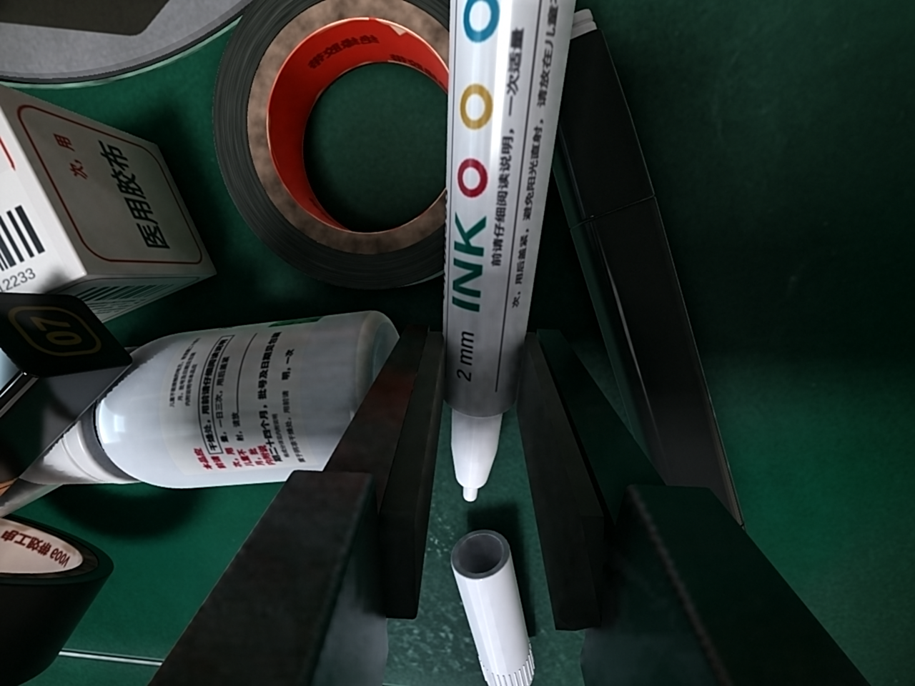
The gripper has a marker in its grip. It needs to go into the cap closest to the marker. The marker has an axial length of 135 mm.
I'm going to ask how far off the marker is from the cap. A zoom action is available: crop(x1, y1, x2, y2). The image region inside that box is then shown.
crop(380, 400, 600, 620)
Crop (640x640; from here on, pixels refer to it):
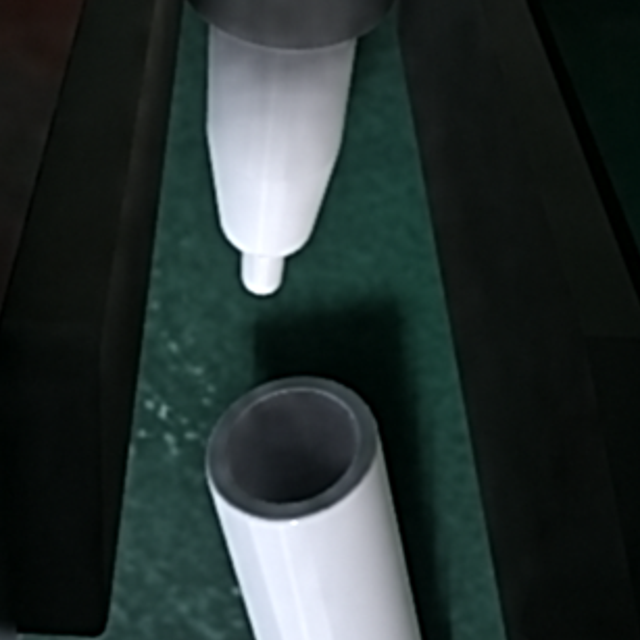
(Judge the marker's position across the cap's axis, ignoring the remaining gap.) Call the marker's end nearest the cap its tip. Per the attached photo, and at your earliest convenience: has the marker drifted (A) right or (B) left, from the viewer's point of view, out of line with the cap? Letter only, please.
A
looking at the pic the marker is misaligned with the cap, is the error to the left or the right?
to the right
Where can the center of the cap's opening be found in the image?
(290, 443)
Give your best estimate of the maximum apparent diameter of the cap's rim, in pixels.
134 px
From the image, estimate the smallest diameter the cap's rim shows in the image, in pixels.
108 px
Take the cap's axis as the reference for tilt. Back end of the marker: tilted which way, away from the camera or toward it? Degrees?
Toward the camera, 15.4°
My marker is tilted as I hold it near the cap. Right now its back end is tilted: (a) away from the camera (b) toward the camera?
b
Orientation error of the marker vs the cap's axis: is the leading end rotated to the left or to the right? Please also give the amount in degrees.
left, 12.0°
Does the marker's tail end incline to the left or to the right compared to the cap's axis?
right
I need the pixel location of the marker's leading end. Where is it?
(260, 286)
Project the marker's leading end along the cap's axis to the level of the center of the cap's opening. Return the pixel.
(292, 412)
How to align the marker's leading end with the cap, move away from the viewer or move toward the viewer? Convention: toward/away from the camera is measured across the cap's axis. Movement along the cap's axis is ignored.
toward
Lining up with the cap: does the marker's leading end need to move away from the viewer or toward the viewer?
toward
